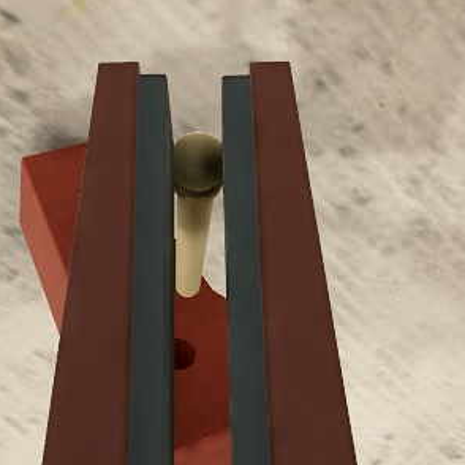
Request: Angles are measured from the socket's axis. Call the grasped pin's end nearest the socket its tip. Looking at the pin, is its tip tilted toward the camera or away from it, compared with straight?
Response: away

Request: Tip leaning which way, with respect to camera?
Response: Away from the camera.

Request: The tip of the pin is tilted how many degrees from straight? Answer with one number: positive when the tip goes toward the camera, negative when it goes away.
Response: -4°

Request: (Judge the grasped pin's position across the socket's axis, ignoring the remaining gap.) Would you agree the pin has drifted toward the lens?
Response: No

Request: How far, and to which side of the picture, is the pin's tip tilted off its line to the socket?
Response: 4° to the right

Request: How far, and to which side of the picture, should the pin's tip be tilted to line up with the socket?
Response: 4° to the left

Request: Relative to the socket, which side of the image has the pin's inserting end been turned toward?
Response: Right
